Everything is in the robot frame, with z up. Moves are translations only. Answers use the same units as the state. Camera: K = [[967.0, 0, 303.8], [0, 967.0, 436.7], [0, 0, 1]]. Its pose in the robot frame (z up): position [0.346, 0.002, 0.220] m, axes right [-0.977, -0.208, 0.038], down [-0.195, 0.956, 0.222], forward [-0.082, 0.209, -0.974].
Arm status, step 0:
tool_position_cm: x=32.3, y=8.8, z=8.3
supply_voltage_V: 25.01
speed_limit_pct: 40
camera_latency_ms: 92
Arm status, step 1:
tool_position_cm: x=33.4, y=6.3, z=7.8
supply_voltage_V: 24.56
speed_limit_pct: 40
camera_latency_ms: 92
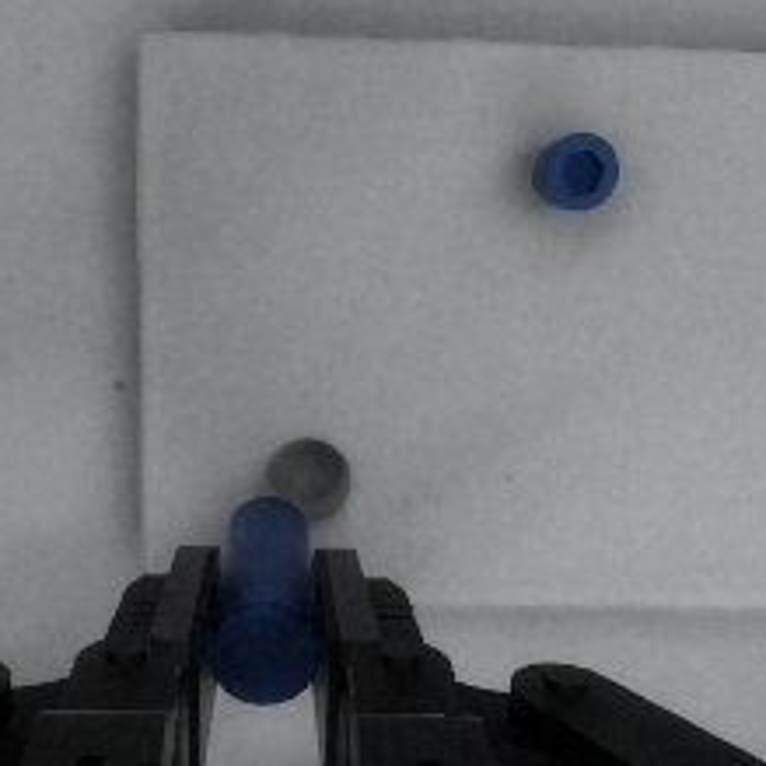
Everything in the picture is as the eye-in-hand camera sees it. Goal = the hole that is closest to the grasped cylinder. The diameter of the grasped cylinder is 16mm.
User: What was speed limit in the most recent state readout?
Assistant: 40%
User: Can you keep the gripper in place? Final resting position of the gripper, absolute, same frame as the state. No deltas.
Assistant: x=33.4, y=6.3, z=7.8
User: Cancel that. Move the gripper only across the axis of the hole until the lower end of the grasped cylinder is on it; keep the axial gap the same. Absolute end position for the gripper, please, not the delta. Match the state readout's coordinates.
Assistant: x=32.9, y=5.2, z=7.8
